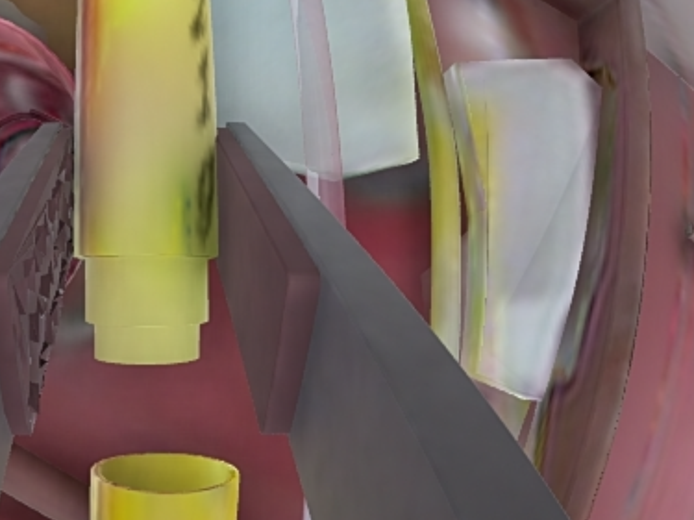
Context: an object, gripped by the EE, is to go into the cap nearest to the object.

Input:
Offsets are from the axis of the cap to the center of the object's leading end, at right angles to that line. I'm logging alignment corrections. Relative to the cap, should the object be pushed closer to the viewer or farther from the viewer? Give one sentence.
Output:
It should be pushed closer to the viewer.
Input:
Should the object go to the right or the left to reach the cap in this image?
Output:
The right
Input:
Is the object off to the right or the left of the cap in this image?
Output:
The left
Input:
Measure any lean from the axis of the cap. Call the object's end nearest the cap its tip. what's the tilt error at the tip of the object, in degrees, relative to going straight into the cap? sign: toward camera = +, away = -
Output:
-3°
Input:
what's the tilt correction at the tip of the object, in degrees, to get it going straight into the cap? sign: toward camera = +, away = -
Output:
+3°
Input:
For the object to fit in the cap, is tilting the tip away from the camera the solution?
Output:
No
